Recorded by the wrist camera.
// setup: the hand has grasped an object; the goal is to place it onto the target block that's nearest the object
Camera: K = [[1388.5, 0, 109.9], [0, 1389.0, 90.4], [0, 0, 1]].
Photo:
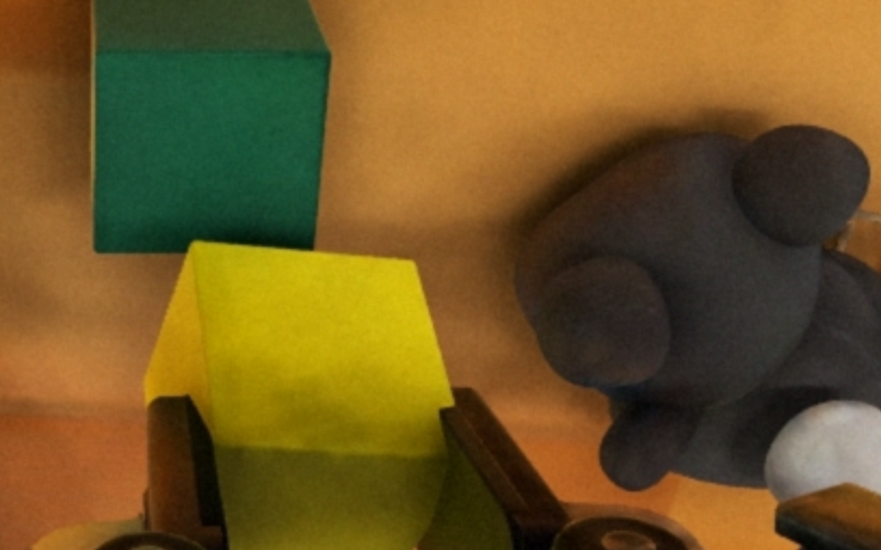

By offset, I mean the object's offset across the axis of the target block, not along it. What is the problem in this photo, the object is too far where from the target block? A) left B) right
B

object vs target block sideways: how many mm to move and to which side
3.9 mm, left

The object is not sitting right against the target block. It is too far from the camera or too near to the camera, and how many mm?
Too far from the camera, by 22.5 mm.

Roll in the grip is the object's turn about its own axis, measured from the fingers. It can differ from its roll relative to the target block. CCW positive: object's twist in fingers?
-10°

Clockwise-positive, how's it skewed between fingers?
+10°

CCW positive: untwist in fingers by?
+10°

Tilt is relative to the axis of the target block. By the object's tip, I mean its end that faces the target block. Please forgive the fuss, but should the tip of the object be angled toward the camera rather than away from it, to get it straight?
No

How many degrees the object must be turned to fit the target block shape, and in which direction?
10° counterclockwise
